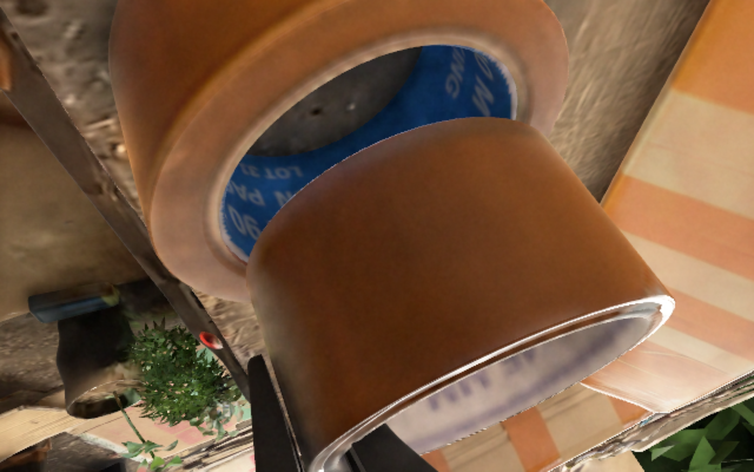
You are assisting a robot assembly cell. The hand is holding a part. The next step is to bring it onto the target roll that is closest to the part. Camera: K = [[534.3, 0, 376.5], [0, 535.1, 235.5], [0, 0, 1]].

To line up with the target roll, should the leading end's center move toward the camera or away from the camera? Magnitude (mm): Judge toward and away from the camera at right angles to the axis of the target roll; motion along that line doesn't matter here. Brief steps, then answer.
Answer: Leading end at [406, 239], target roll at [378, 184]
Gap along the axis ≈ 7.2 mm
Pushed straight on, it lands at [395, 218]
Its miss has a component of 37.9 px away from the camera
Scale that way ≈ 1.94 px/mm
Offset = 37.9 / 1.94 = 19.5 mm
So: toward, 19.5 mm
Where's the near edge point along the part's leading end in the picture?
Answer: [356, 150]
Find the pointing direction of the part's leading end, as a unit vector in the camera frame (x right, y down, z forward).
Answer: [-0.36, -0.80, 0.48]
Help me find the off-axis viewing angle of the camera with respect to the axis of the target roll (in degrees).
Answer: 57°
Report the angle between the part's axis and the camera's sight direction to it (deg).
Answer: 63°
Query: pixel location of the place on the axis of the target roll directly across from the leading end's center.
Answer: [391, 206]
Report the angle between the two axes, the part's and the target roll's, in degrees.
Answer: 3°
